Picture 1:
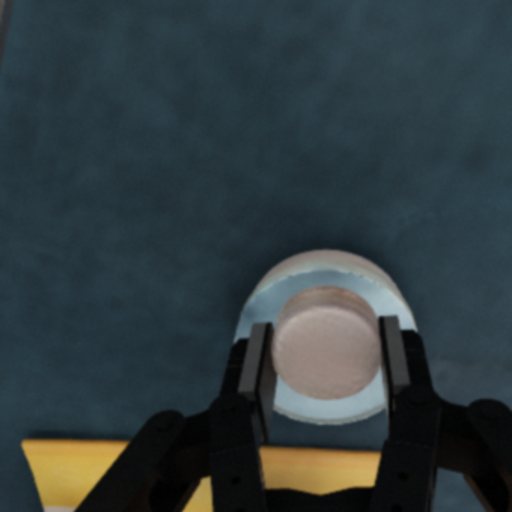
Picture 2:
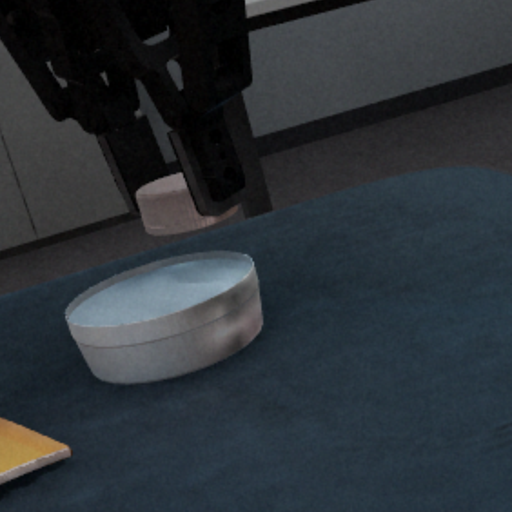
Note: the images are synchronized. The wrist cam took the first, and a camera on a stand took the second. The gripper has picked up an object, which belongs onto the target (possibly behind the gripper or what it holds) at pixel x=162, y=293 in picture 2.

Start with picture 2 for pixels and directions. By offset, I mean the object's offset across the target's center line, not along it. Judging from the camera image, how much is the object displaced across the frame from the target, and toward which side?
20.3 mm toward the right
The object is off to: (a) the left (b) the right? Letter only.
b
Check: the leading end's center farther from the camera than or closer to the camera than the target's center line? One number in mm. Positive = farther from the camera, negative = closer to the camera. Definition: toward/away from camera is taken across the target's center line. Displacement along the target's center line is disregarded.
11.4
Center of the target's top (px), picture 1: [325, 348]
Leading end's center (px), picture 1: [327, 331]
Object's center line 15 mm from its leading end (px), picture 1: [326, 353]
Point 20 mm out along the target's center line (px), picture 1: [324, 376]
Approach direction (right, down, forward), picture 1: [0.07, -0.43, 0.90]
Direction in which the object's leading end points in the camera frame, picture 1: [0.08, -0.42, 0.91]
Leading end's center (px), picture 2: [192, 219]
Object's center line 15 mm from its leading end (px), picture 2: [182, 185]
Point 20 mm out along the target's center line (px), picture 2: [148, 248]
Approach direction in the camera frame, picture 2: [0.21, 0.91, 0.36]
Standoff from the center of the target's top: 23.8 mm
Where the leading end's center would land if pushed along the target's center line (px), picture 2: [207, 272]
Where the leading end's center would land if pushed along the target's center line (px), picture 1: [327, 300]
